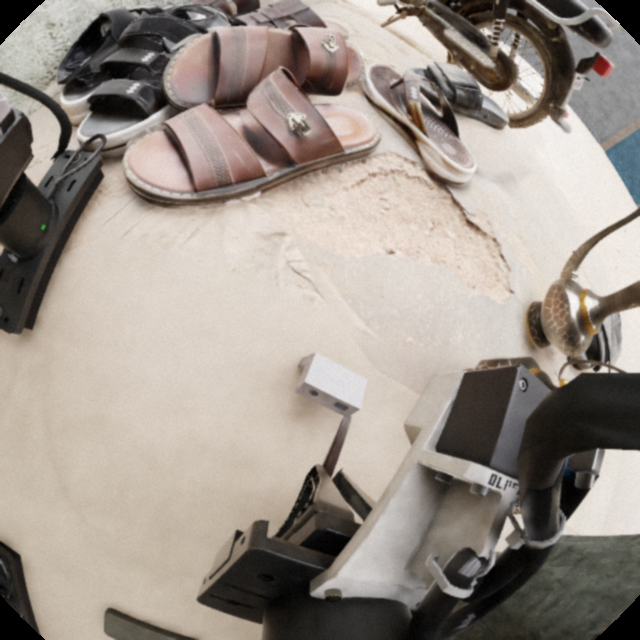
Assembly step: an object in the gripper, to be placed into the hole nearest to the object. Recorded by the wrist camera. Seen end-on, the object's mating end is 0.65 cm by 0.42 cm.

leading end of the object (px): (348, 415)
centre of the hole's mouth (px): (340, 406)
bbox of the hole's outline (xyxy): [332, 401, 349, 411]
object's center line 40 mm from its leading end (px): (327, 468)
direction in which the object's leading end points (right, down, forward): [0.37, -0.78, 0.51]
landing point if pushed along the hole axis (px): (349, 410)
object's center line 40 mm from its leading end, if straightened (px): (333, 467)

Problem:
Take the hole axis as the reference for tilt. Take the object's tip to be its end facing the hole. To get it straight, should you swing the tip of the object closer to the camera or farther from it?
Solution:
farther

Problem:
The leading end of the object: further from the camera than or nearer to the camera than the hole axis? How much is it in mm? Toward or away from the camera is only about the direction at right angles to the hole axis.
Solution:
further, 2.0 mm

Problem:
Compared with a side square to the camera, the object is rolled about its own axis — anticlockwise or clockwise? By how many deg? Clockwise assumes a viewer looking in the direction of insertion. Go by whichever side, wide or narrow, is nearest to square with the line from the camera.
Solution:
Hard to tell from this view: somewhere between 42° clockwise and 8° anticlockwise. I'd look again from closer, or from another side.

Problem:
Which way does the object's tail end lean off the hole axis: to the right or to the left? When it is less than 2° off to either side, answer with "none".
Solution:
left

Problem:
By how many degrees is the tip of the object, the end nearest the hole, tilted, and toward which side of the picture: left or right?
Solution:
5° to the right

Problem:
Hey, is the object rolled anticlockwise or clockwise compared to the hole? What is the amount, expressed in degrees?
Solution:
Hard to tell from this view: somewhere between 8° clockwise and 42° anticlockwise. A closer look or another angle would help.

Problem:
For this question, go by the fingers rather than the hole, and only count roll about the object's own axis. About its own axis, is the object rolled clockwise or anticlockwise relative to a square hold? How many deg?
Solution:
Can't tell exactly from this view: somewhere between 6° clockwise and 44° anticlockwise. A closer look or another angle would help.
